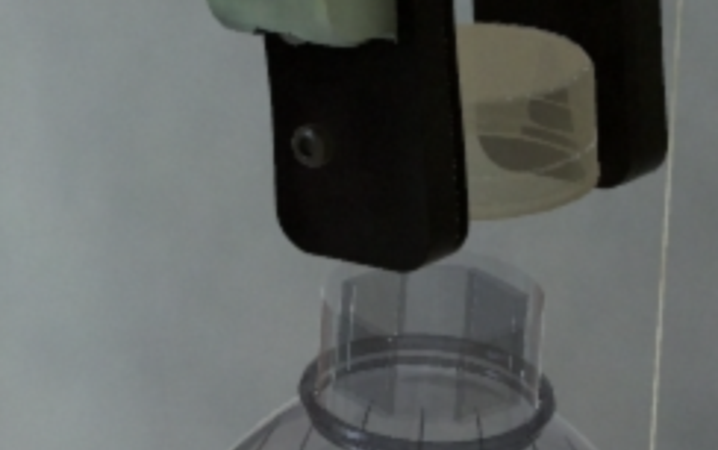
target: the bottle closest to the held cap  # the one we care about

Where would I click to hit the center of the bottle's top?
(432, 304)

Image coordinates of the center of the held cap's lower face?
(472, 175)

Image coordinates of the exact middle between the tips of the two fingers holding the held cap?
(476, 211)

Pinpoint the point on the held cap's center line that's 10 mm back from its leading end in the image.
(471, 89)

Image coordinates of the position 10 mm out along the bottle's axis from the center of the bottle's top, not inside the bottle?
(438, 222)

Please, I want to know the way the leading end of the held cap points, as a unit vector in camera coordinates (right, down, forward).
[0.04, 0.94, 0.35]

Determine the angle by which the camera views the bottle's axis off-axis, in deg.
64°

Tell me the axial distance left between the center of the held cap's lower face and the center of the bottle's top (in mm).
17.1 mm

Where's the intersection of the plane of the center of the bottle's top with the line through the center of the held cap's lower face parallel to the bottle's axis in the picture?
(462, 315)

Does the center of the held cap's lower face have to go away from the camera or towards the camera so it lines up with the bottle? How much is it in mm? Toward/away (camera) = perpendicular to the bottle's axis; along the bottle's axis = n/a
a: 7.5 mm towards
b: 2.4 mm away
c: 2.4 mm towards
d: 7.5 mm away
b

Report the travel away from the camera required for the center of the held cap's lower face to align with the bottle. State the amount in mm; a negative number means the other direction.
+2.4

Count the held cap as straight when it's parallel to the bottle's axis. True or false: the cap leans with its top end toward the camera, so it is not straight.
False

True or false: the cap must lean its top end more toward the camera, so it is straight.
True

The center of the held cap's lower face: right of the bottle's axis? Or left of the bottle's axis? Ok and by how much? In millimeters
Right, 3.3 mm
